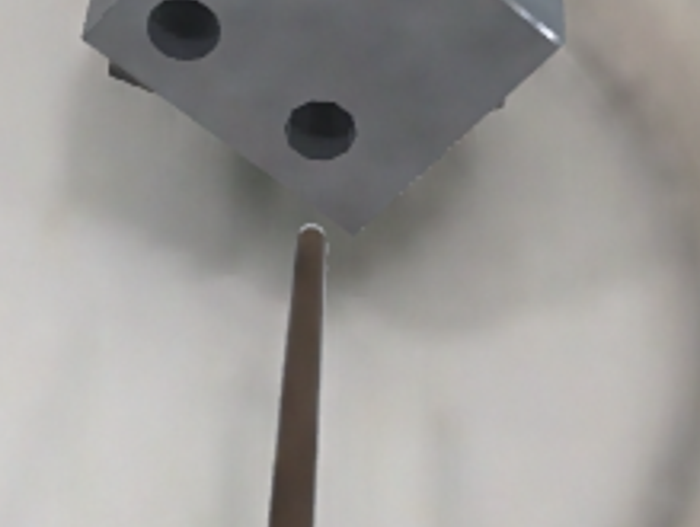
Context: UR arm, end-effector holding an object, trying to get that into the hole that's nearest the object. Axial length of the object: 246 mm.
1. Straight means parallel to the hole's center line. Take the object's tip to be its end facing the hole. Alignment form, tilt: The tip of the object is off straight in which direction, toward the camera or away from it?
The tip is off straight by 3° toward the camera.

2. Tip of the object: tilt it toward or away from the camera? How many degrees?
Away, 3°

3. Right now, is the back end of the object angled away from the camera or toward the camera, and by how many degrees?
Away from the camera, 3 degrees

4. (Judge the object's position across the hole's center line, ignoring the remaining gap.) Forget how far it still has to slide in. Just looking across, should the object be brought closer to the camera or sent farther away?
closer

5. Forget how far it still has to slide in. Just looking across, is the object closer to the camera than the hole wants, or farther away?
farther away

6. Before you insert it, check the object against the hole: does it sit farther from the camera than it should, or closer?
Farther
